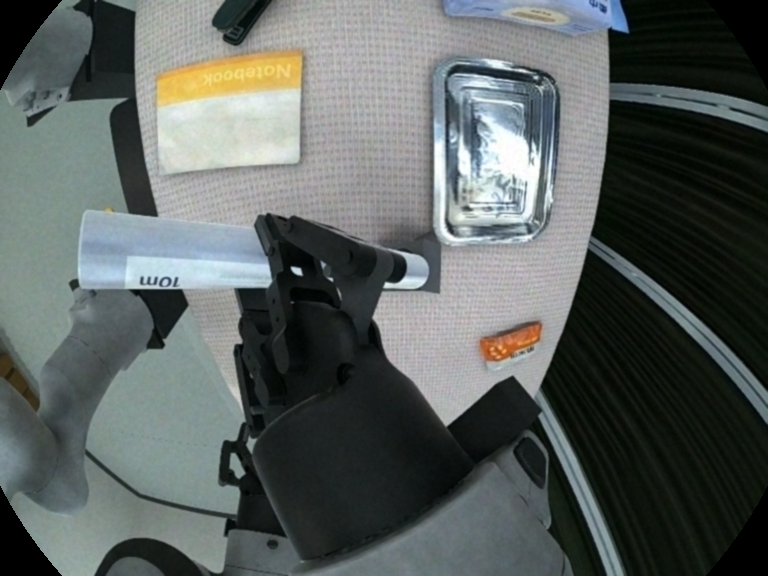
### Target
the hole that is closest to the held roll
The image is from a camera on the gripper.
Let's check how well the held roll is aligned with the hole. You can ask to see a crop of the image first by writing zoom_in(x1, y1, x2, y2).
zoom_in(380, 230, 480, 330)
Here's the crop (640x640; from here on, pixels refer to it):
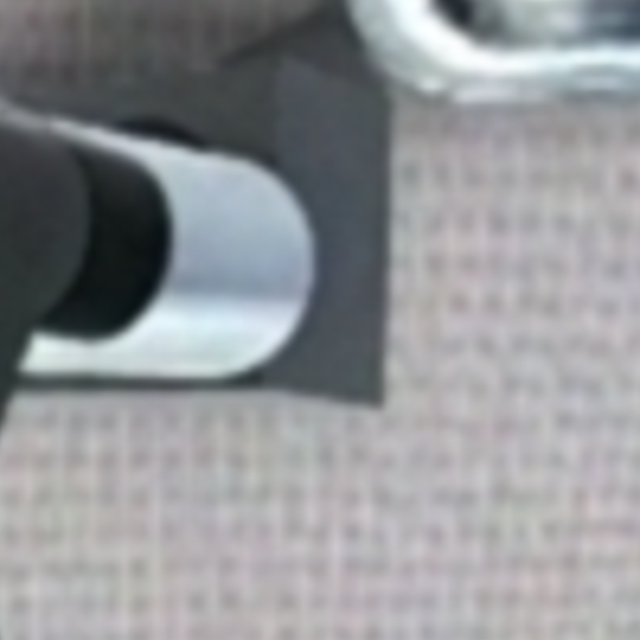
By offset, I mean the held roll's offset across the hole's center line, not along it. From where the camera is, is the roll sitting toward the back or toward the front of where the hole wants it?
front
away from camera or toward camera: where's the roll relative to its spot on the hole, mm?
toward camera, 24.9 mm
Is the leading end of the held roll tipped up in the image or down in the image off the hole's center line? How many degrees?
4 deg up
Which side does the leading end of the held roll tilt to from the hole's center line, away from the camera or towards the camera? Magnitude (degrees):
8 deg away
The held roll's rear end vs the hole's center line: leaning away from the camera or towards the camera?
Towards
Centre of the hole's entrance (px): [135, 221]
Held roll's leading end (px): [220, 266]
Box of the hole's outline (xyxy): [56, 117, 220, 326]
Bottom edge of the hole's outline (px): [109, 325]
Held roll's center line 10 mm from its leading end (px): [191, 264]
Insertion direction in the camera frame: [0.68, 0.10, 0.73]
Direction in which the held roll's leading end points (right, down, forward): [0.59, 0.00, 0.81]
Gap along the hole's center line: 3.3 mm
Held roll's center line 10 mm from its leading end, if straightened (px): [185, 258]
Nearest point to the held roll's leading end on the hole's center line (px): [123, 218]
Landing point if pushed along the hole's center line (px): [231, 269]
